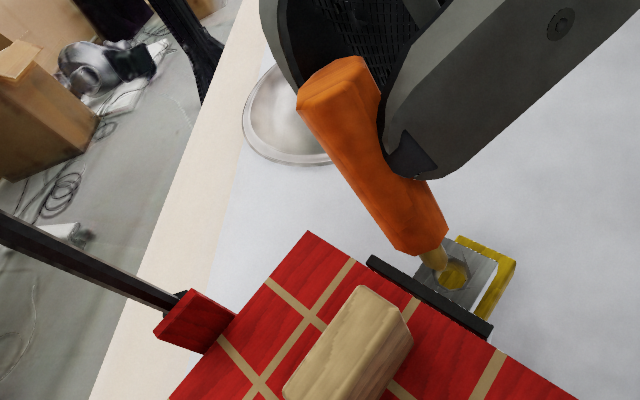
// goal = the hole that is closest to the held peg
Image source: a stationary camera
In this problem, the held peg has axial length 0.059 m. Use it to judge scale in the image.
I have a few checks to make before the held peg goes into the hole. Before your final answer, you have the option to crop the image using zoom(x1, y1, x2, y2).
zoom(380, 170, 510, 300)
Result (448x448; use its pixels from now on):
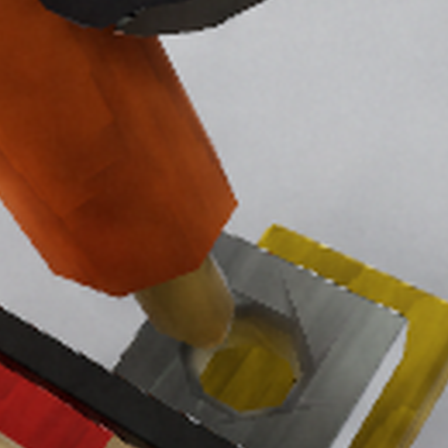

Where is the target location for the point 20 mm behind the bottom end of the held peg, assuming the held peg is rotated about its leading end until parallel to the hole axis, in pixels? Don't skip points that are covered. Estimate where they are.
(188, 202)

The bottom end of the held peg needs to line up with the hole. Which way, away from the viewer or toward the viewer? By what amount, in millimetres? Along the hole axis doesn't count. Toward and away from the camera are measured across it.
1.7 mm toward

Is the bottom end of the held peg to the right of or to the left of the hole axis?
left

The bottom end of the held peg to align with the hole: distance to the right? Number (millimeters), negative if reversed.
2.5

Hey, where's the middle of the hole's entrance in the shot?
(245, 358)

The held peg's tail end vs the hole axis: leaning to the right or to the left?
left

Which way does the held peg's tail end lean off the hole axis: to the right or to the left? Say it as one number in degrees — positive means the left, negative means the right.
13.3

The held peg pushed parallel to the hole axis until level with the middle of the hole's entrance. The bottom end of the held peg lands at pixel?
(208, 338)

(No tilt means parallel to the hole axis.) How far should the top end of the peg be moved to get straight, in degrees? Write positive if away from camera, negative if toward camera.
-8.7°

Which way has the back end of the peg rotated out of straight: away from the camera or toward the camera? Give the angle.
Away from the camera, 8.7°

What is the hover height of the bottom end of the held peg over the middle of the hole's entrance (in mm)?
1.2

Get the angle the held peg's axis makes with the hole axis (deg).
15.9
